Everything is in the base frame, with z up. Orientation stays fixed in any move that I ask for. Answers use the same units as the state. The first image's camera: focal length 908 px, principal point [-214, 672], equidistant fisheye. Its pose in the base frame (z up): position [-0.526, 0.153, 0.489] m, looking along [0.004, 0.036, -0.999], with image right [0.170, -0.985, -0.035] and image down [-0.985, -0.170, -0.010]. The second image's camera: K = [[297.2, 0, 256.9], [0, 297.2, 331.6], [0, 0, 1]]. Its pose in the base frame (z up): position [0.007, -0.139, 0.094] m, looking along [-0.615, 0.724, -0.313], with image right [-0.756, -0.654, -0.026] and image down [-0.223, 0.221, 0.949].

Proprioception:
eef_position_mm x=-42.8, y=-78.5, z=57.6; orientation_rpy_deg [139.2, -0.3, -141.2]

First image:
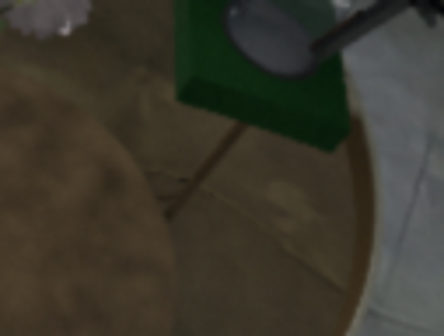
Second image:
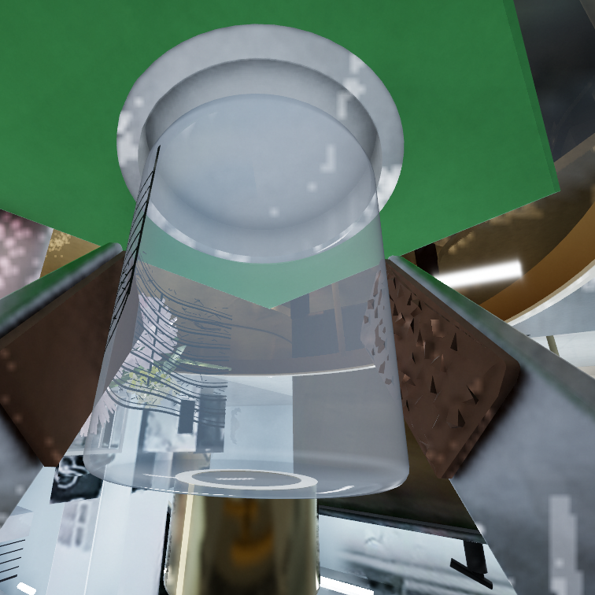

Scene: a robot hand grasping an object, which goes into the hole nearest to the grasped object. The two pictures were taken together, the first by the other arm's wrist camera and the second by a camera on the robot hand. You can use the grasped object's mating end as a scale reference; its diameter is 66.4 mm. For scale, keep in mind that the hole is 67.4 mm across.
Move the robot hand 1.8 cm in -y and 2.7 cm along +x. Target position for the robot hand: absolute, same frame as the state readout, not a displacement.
x=-15.8, y=-96.5, z=57.6
